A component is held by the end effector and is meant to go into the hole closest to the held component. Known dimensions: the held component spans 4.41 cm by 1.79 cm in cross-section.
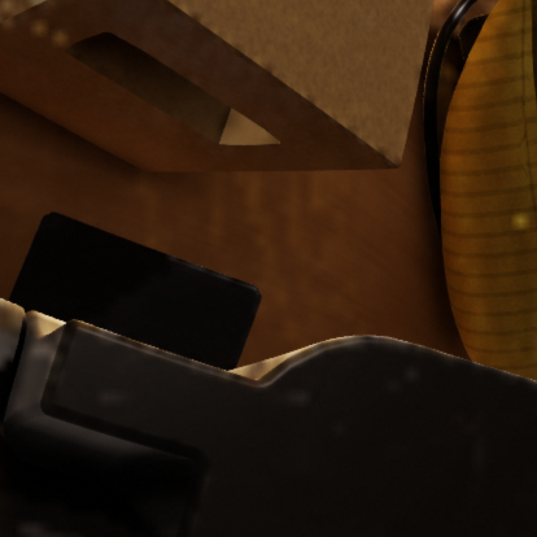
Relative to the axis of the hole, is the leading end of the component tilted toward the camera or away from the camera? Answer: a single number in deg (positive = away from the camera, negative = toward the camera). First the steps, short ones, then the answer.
If it were straight, the component would be seen about 83° from end-on
It's seen about 86° from end-on
Its back end leans 86 - 83 = 3° away from the camera, so its leading end points toward the camera
Answer: -3

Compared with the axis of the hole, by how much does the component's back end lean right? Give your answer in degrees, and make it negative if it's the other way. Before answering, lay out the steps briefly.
Leading end at (155, 252)
10 mm back along its center line: (137, 299)
If it were straight, that would be at (137, 300)
The difference has a component of 0.5 px left
At about 5.14 px/mm, that's 0.5 / 5.14 = 0.1 mm
Its back end leans asin(0.1 / 10) = 1° that way, so its leading end points right
Answer: -1

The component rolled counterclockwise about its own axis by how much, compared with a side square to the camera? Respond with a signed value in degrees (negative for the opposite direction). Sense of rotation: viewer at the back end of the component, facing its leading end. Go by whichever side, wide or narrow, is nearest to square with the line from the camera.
3

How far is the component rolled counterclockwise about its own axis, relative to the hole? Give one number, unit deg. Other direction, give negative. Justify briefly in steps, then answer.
Across its leading end, its midline runs from (53, 213) to (259, 289)
Matched to the hole, that would run from (64, 211) to (232, 285)
So it's rolled about 38° counterclockwise
Answer: 38

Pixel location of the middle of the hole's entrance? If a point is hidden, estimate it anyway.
(174, 96)

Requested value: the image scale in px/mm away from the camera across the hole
1.6

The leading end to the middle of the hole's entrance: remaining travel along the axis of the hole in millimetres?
32.1 mm

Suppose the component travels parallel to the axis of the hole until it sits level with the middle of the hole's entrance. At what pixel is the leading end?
(207, 107)

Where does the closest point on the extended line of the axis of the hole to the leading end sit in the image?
(119, 239)

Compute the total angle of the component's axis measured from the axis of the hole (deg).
3
